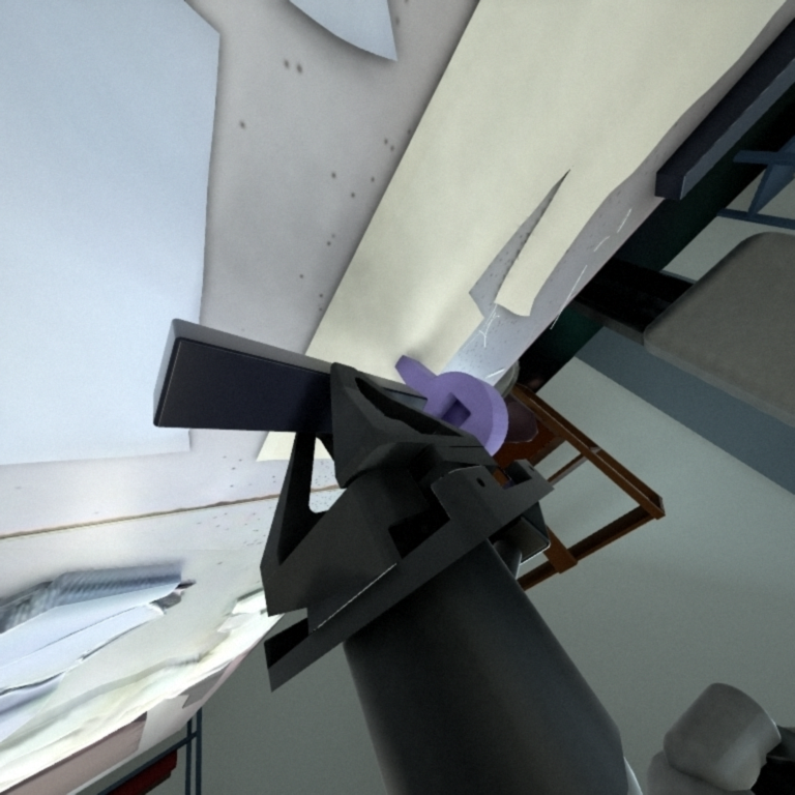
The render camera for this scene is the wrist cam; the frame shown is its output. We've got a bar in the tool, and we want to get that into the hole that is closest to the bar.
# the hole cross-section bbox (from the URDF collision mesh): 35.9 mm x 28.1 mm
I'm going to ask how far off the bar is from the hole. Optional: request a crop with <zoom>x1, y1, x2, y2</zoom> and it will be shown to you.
<zoom>180, 240, 520, 580</zoom>
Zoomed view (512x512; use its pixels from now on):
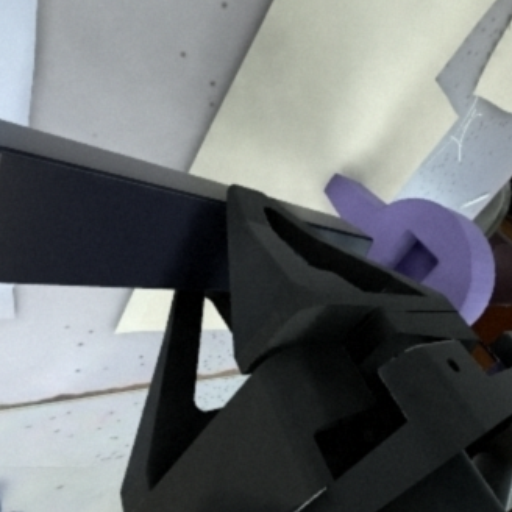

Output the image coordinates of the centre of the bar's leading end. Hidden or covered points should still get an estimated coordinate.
(343, 256)

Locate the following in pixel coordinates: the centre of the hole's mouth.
(403, 267)

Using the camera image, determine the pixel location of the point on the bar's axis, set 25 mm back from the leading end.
(311, 250)

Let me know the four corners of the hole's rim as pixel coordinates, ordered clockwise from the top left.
(407, 228), (440, 261), (398, 307), (371, 272)

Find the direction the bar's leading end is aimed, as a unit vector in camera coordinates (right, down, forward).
[0.65, 0.14, 0.74]

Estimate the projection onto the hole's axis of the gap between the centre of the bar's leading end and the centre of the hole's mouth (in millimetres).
33.6

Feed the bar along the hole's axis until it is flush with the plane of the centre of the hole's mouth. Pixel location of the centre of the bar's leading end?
(380, 262)

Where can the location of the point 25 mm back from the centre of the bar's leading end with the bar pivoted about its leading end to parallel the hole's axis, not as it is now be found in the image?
(309, 250)

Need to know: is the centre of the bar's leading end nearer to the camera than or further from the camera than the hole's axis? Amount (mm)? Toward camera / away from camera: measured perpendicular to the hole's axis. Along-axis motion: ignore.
16.0 mm further

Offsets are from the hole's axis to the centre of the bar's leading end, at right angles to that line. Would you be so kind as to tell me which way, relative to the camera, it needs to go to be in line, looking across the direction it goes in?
Toward the camera

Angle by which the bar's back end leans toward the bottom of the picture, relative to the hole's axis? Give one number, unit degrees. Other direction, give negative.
0

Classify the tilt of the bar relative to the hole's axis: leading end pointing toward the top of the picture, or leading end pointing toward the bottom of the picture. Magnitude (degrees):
0°

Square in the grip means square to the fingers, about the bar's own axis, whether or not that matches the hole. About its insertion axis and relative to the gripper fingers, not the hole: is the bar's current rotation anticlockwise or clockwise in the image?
anticlockwise

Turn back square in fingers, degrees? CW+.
+15°

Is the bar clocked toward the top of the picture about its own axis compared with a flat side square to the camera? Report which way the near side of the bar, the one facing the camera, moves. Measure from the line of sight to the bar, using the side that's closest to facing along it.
no

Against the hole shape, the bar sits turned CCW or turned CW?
CCW

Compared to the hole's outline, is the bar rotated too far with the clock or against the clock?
against

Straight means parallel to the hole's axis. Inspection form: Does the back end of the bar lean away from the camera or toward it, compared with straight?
The back end leans 3° toward the camera.

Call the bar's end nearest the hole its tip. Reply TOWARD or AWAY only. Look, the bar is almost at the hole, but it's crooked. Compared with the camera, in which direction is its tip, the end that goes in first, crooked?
AWAY
